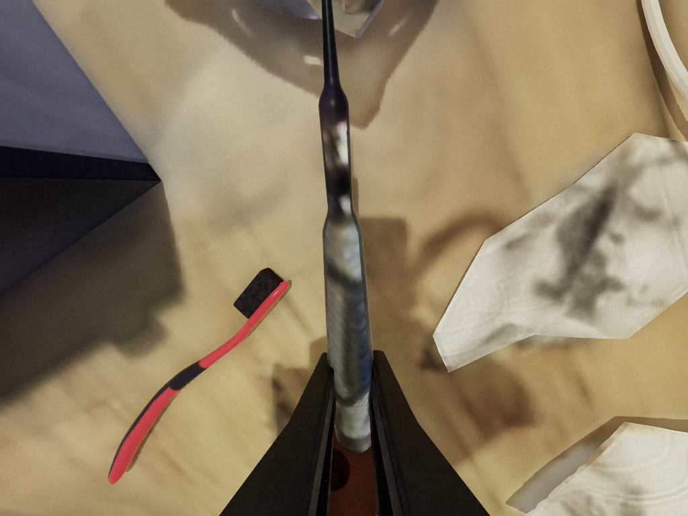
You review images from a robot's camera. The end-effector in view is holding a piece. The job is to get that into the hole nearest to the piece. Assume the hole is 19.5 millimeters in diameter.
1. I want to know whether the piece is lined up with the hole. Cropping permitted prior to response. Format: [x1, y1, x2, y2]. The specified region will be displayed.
[210, 206, 520, 516]
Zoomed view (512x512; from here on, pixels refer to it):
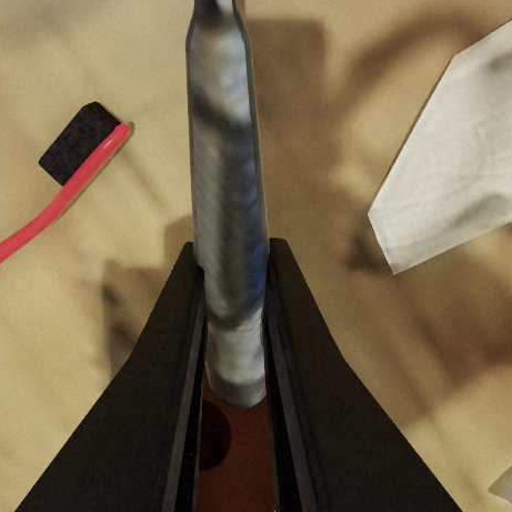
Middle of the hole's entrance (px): (197,431)
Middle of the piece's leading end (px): (239,372)
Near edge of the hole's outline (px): (188,468)
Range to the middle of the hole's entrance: 15.8 cm
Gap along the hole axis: 26.1 mm
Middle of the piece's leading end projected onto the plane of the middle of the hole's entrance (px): (222,444)
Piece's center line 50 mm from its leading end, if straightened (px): (280,207)
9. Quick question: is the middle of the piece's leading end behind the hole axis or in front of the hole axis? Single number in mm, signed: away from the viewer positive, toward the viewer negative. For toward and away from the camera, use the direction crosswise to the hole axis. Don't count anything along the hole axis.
-0.9
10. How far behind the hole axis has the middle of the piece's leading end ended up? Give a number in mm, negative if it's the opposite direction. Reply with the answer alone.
-0.9
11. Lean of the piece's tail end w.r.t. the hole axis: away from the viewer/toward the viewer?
Toward
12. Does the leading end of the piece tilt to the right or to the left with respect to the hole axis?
Right
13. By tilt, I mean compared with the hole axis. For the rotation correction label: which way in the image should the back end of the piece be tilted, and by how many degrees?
Right, 10°
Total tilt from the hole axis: 19°
